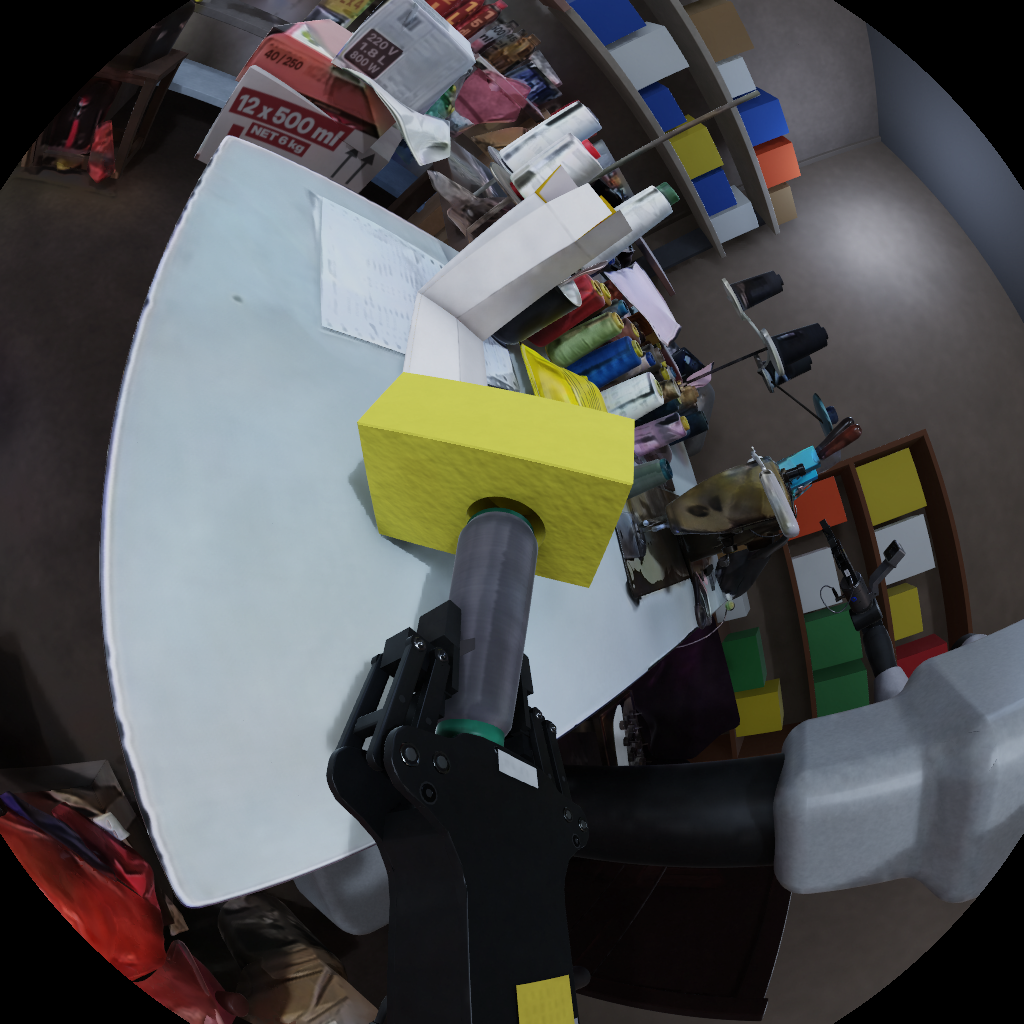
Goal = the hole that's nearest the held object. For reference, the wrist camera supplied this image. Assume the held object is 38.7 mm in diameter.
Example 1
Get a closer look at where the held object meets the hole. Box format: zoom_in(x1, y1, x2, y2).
zoom_in(320, 480, 650, 810)
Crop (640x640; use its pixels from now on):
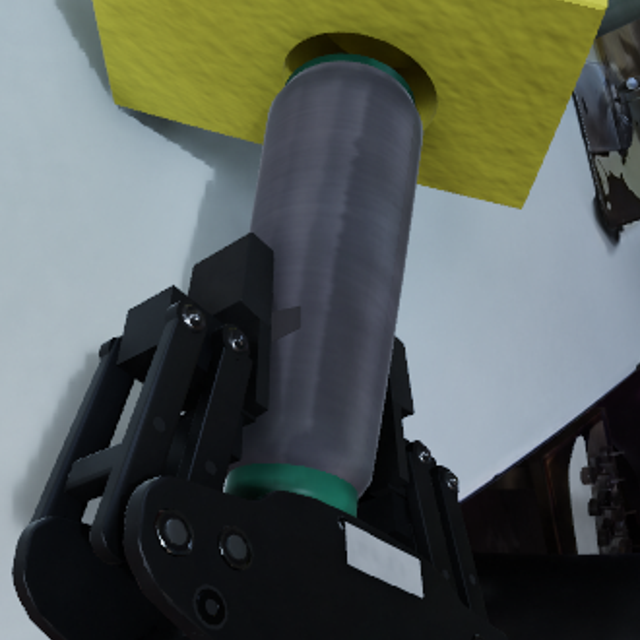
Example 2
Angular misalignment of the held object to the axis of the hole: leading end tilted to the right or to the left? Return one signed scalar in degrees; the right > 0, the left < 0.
-7
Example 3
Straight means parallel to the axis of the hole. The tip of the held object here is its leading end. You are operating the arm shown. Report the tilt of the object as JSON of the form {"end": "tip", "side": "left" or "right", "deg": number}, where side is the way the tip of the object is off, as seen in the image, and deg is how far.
{"end": "tip", "side": "left", "deg": 7}
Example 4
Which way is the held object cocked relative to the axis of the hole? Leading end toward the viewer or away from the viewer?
away
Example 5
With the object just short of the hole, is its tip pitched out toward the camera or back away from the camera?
Back away from the camera
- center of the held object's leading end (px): (348, 107)
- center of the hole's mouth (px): (358, 91)
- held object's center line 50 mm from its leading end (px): (325, 262)
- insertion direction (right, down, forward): [0.23, -0.70, 0.68]
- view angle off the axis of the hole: 50°
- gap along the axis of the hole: 0.0061 m
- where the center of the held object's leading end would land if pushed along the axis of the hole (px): (354, 89)
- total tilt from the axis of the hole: 12°
